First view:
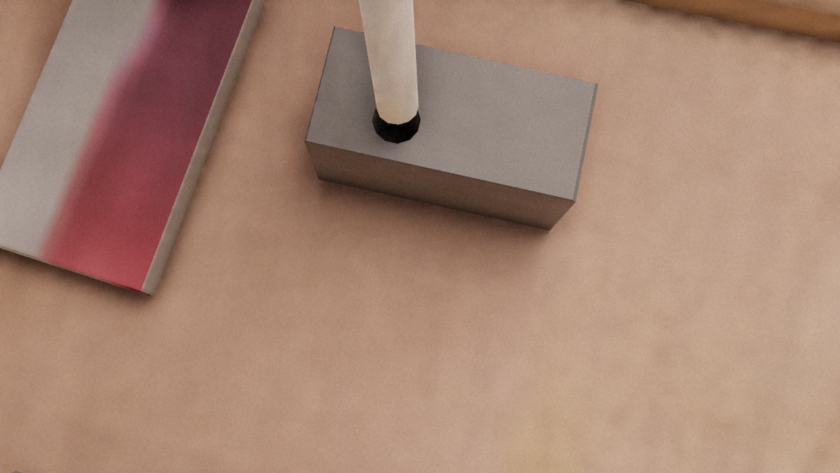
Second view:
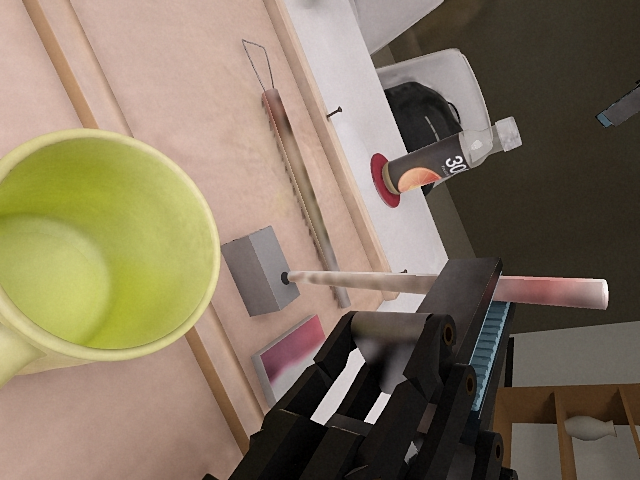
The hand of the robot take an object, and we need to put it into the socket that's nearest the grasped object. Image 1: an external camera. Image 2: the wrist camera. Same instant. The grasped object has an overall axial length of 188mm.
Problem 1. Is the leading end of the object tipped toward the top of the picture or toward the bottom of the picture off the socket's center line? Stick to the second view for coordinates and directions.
up
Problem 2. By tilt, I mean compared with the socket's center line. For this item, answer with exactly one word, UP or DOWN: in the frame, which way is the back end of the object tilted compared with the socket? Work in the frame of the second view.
DOWN
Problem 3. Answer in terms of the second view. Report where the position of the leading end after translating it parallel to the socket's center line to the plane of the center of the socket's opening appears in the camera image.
(285, 278)
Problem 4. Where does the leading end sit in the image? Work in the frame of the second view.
(291, 276)
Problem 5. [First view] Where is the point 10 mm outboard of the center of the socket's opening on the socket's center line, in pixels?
(396, 104)
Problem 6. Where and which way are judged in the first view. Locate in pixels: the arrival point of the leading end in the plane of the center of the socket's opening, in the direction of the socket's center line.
(397, 118)
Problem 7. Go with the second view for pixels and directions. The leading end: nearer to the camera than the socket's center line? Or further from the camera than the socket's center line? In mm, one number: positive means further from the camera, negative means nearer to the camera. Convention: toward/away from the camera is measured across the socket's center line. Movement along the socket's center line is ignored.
-0.5
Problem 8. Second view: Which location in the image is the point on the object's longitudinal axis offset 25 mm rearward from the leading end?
(313, 277)
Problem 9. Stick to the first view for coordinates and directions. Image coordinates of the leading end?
(397, 107)
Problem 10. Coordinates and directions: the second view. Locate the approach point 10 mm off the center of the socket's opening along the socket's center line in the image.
(295, 275)
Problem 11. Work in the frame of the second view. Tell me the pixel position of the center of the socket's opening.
(285, 278)
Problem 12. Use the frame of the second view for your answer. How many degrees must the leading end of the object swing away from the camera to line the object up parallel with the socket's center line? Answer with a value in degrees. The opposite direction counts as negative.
-15
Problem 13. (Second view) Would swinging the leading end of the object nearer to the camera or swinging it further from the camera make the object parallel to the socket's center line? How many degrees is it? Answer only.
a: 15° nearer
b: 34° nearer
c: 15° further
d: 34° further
a
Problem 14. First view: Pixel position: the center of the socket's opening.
(396, 120)
